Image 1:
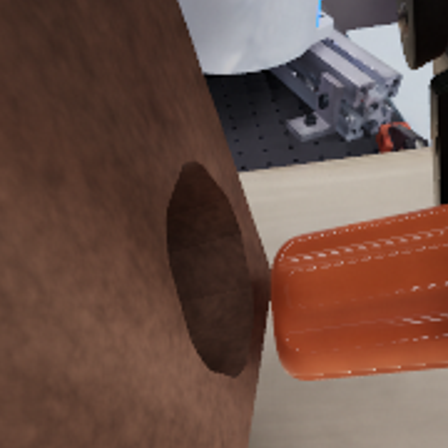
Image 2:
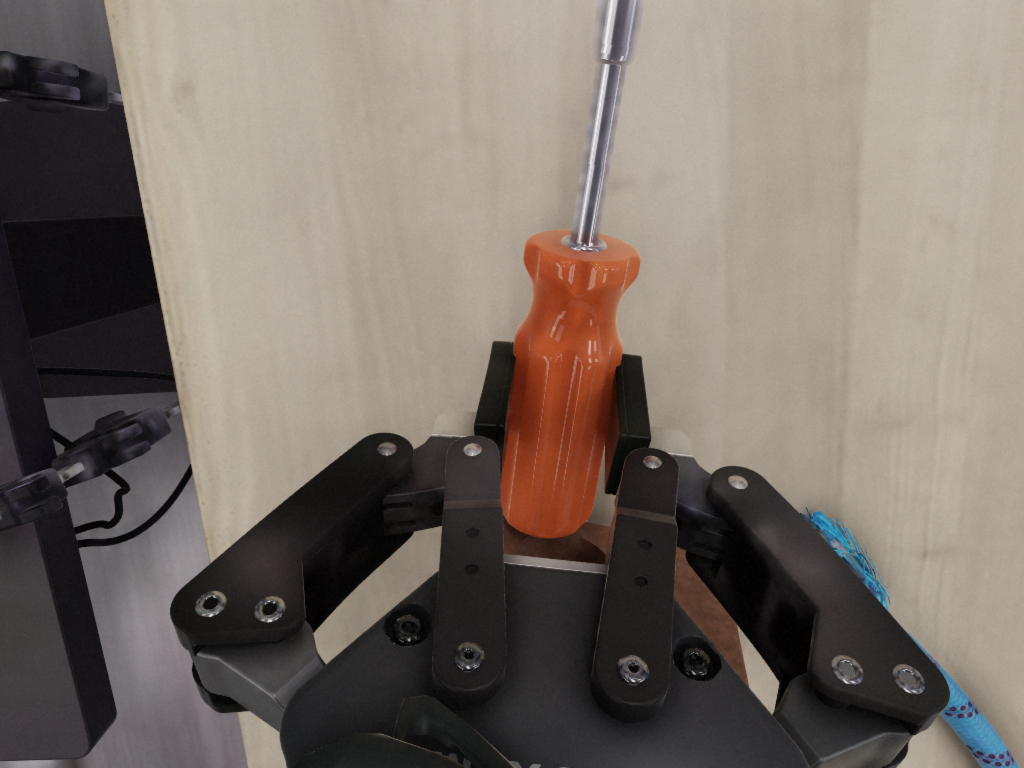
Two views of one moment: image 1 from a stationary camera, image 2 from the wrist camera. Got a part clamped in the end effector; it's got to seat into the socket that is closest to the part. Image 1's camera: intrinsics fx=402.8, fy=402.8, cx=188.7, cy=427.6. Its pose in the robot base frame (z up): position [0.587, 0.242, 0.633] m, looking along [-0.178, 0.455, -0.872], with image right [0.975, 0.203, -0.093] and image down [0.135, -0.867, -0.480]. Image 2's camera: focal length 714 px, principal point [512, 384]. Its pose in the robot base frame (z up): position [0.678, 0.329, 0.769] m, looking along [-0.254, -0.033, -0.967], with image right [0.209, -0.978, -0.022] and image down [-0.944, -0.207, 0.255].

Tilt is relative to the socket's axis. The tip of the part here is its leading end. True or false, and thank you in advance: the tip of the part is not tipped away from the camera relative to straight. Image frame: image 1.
True
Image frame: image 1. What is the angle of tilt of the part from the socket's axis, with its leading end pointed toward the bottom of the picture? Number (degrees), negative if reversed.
-2.0
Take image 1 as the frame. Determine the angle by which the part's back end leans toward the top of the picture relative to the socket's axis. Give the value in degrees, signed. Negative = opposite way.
-2.0
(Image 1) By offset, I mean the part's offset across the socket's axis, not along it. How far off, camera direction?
18.8 mm too far from the camera.
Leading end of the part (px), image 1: [276, 315]
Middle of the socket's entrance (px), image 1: [219, 278]
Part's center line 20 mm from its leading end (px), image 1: [380, 300]
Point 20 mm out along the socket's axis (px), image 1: [343, 248]
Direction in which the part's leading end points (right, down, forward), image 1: [-0.94, 0.06, 0.32]
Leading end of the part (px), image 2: [542, 515]
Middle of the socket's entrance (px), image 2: [564, 577]
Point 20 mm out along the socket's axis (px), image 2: [580, 530]
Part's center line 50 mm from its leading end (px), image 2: [564, 370]
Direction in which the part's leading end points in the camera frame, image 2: [-0.10, 0.88, 0.46]
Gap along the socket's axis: 0.0039 m
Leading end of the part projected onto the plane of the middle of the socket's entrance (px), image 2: [539, 523]
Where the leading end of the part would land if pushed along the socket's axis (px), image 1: [258, 319]
